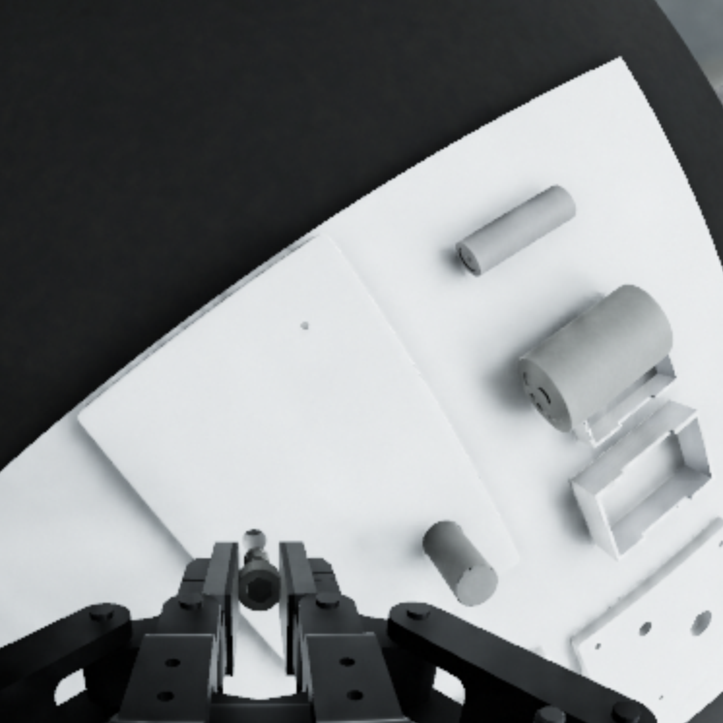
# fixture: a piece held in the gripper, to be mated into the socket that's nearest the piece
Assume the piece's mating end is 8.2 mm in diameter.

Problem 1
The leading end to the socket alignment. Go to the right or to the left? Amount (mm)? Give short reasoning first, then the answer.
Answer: Leading end at (256, 559), socket at (253, 540)
Gap along the axis ≈ 23.4 mm
Pushed straight in, it lands at (254, 529)
Its miss has a component of 1.3 px to the right
Scale that way ≈ 2.75 px/mm
Offset = 1.3 / 2.75 = 0.5 mm
So: left, 0.5 mm

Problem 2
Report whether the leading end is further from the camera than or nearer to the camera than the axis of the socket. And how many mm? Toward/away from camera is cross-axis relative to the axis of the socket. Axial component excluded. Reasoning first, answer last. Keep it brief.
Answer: Leading end at (256, 559), socket at (253, 540)
Gap along the axis ≈ 23.4 mm
Pushed straight in, it lands at (254, 529)
Its miss has a component of 11.5 px nearer to the camera
Scale that way ≈ 2.49 px/mm
Offset = 11.5 / 2.49 = 4.6 mm
So: nearer, 4.6 mm

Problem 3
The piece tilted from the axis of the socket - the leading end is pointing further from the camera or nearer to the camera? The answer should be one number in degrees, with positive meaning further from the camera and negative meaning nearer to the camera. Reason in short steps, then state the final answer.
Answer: Leading end at (256, 559)
20 mm back along its center line: (258, 580)
If it were straight, that would be at (258, 590)
The difference has a component of 9.7 px nearer to the camera
At about 2.97 px/mm, that's 9.7 / 2.97 = 3.3 mm
Its back end leans asin(3.3 / 20) = 9° that way, so its leading end points further from the camera
So: 9
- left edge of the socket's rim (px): (241, 541)
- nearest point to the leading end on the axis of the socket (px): (256, 571)
